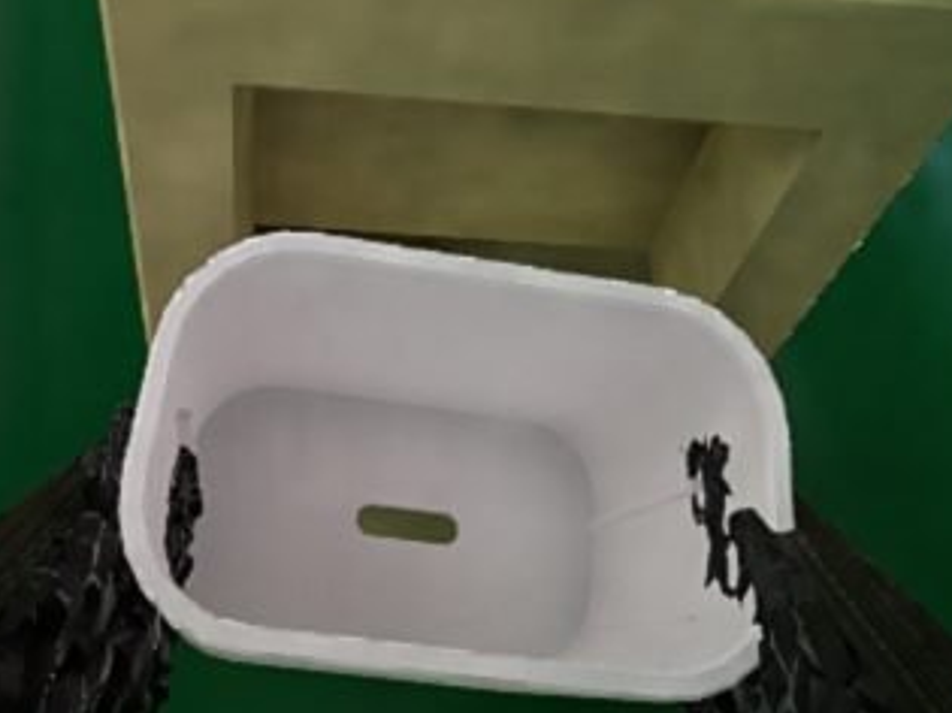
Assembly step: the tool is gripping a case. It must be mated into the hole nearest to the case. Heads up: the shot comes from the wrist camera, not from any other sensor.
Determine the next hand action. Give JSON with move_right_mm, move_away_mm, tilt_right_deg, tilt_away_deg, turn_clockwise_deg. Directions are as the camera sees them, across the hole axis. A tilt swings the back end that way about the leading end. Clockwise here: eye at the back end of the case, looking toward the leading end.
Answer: {"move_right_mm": 4.6, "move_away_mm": -1.6, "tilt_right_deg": 7, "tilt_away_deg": -11, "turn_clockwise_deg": -3}

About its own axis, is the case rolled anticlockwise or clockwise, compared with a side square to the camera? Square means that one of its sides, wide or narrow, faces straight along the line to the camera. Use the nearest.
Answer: Clockwise

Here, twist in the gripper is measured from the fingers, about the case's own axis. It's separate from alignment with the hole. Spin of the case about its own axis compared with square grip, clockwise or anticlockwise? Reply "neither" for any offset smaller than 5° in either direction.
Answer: Clockwise

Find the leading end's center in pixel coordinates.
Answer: [442, 335]

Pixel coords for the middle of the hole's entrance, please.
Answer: [491, 257]

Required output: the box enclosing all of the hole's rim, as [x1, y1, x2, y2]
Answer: [231, 83, 825, 376]

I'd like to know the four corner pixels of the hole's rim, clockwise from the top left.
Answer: [231, 83], [825, 130], [668, 376], [235, 354]

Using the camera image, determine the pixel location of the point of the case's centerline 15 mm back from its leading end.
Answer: [423, 515]

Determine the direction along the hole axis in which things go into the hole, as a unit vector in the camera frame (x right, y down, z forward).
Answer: [-0.02, -0.75, 0.66]

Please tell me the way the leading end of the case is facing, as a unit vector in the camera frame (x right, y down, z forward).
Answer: [0.10, -0.87, 0.49]

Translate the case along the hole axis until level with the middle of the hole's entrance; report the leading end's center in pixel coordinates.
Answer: [441, 267]
